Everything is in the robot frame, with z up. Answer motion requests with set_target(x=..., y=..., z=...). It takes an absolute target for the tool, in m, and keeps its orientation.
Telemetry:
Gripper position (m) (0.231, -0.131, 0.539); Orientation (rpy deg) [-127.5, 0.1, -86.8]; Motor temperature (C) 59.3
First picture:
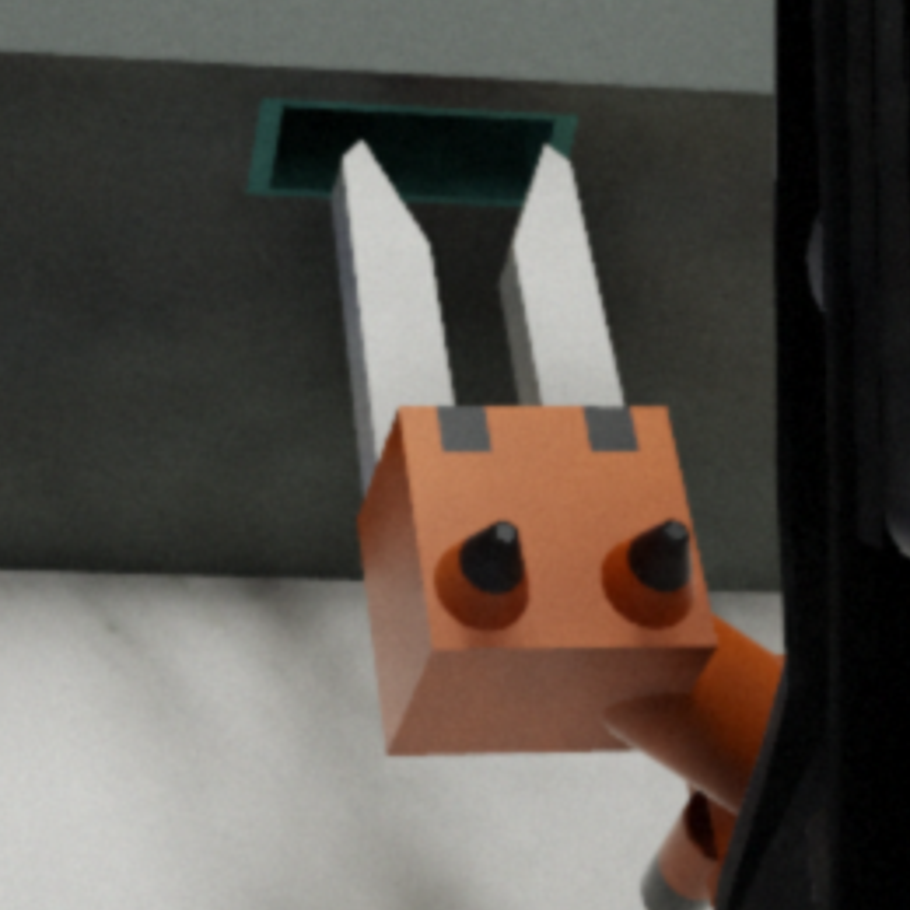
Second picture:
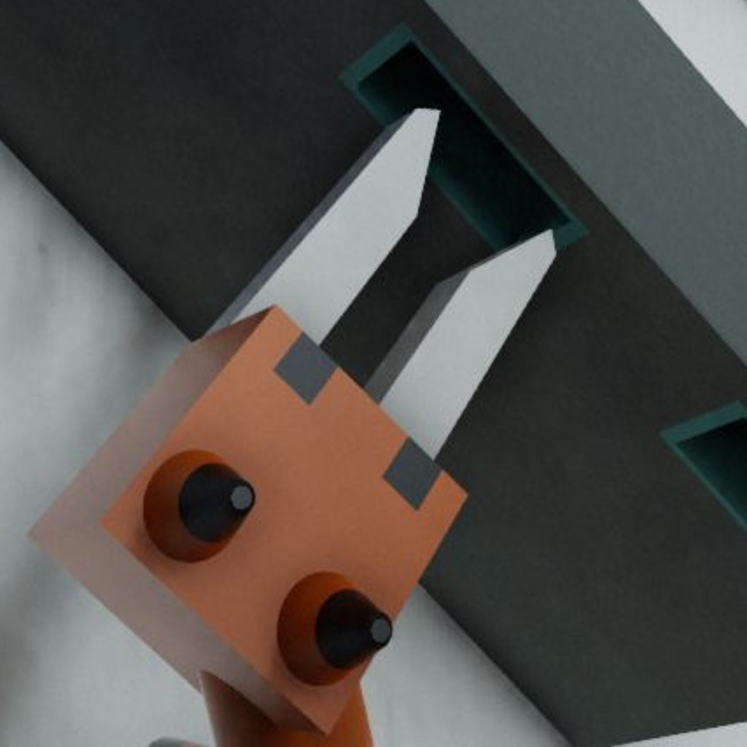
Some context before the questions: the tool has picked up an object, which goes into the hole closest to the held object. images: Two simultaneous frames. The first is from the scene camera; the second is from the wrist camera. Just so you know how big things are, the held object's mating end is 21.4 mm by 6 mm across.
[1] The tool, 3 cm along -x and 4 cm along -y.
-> set_target(x=0.201, y=-0.171, z=0.539)
